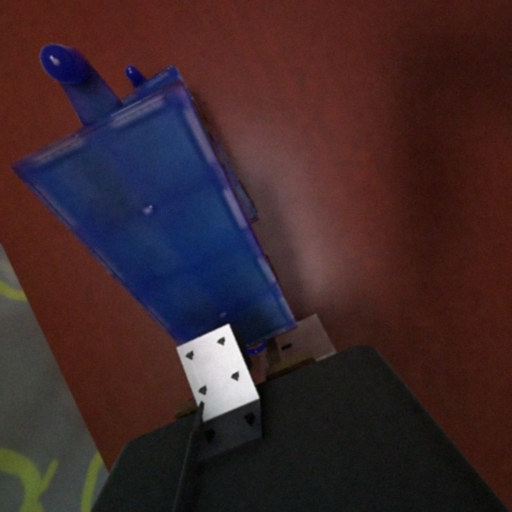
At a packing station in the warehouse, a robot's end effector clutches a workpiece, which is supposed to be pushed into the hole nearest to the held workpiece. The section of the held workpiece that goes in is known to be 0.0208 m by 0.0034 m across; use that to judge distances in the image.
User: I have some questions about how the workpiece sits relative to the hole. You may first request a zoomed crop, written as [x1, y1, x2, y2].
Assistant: [190, 280, 340, 430]
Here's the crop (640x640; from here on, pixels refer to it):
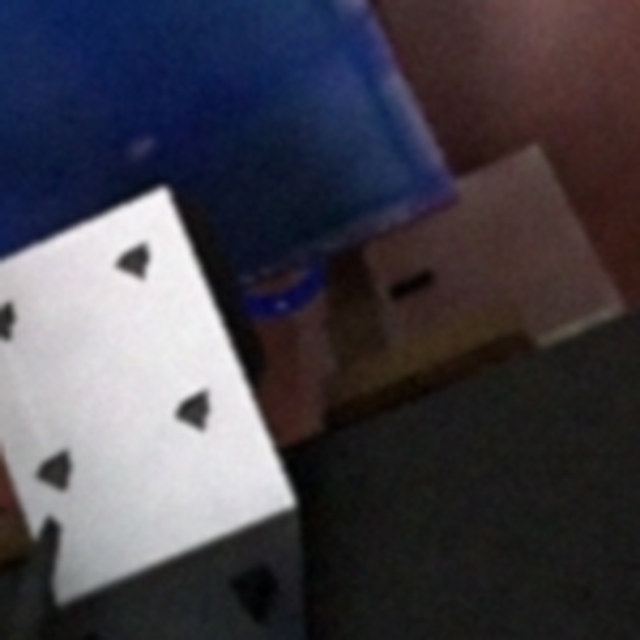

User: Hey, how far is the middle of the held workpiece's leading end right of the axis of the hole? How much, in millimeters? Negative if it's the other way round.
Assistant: -14.5

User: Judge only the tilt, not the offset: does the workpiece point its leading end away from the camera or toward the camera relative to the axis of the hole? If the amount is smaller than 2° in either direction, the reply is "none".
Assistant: away

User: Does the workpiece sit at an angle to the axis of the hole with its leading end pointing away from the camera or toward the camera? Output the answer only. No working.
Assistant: away

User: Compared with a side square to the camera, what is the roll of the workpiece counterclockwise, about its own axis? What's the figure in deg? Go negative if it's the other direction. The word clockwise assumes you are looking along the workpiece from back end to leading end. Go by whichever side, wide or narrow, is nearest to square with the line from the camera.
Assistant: -19

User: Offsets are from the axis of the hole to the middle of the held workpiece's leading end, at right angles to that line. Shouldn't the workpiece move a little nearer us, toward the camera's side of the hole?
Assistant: No

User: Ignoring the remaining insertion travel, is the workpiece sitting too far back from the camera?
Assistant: No.

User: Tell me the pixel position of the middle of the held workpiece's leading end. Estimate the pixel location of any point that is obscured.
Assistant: [291, 308]

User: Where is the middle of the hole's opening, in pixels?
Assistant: [379, 299]

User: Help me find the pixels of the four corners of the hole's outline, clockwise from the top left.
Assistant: [329, 314], [427, 270], [431, 284], [331, 329]

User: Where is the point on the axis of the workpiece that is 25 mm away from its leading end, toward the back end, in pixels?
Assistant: [237, 226]

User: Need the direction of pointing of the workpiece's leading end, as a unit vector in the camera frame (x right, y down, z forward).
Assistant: [0.37, 0.75, 0.55]

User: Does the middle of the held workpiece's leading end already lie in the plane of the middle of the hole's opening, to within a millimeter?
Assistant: no

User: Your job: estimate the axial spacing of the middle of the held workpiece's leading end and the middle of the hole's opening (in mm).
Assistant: 17.2

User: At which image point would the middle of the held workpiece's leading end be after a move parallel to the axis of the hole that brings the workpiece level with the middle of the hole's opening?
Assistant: [335, 374]

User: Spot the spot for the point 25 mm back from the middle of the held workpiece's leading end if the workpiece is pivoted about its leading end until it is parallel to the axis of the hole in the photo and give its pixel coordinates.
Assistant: [224, 205]

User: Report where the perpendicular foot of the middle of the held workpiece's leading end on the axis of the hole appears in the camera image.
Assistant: [339, 235]
